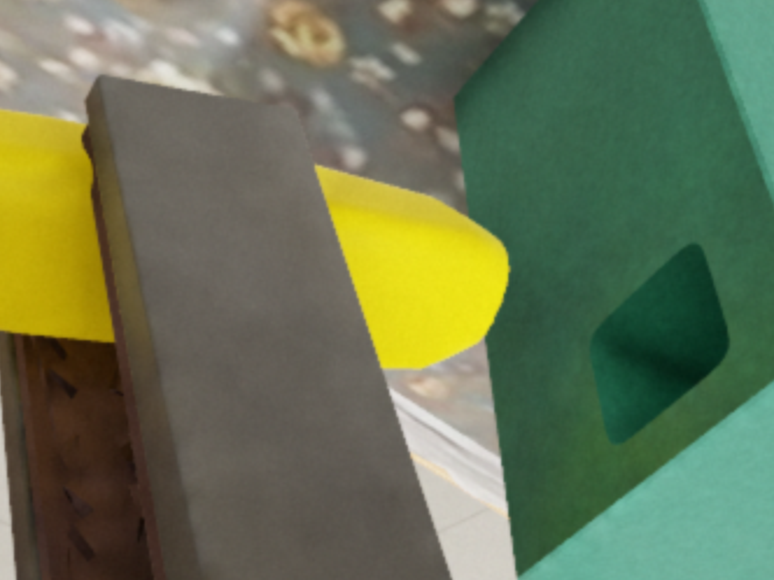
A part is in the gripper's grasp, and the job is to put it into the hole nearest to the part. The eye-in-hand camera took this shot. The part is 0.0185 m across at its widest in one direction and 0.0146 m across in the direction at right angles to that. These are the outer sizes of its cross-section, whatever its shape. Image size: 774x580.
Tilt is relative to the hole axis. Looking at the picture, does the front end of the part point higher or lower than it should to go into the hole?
higher
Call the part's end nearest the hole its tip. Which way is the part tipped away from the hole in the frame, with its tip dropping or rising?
rising
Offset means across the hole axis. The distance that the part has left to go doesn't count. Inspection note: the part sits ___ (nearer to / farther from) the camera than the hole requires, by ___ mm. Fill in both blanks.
Farther from, 8.4 mm
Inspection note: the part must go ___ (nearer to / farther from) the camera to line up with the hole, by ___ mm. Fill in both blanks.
Nearer to, 8.4 mm
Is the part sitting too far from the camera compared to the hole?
Yes
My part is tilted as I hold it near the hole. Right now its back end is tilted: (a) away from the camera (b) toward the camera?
b
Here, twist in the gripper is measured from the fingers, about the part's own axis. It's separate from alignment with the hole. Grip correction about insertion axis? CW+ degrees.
+27°
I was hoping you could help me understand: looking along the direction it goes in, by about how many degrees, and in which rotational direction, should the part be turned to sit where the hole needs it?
25° clockwise
